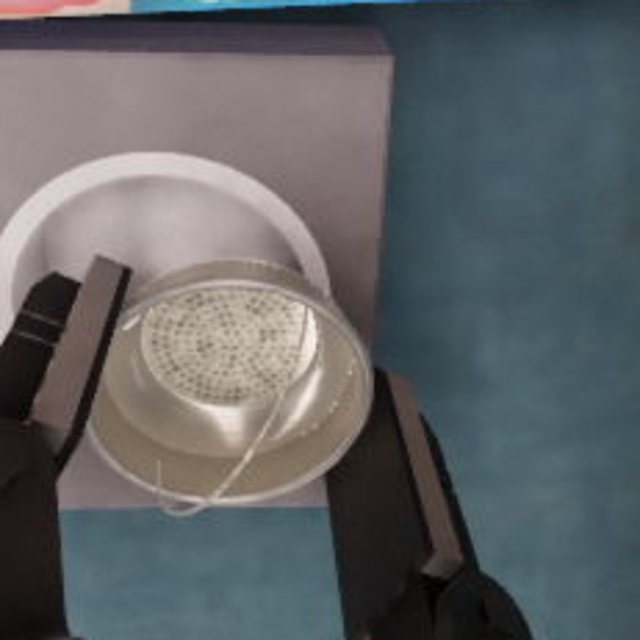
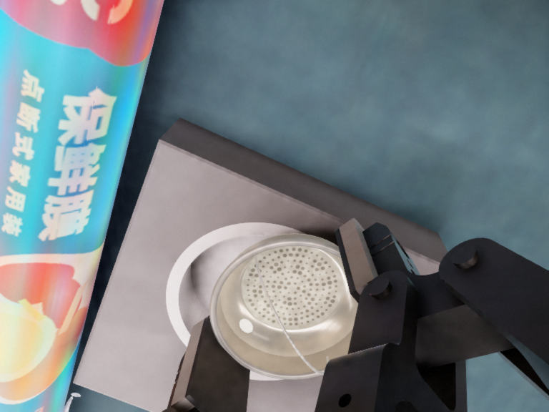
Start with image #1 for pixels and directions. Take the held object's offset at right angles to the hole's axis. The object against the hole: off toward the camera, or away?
away

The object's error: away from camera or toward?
Away from the camera.

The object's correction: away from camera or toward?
Toward the camera.

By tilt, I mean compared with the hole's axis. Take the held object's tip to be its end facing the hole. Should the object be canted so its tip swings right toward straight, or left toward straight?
Right

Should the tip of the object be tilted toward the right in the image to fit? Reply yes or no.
yes

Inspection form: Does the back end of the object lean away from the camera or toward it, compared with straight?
The back end leans 2° away from the camera.

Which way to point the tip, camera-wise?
Away from the camera.

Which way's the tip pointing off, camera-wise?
Toward the camera.

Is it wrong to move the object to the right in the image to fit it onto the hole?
Yes
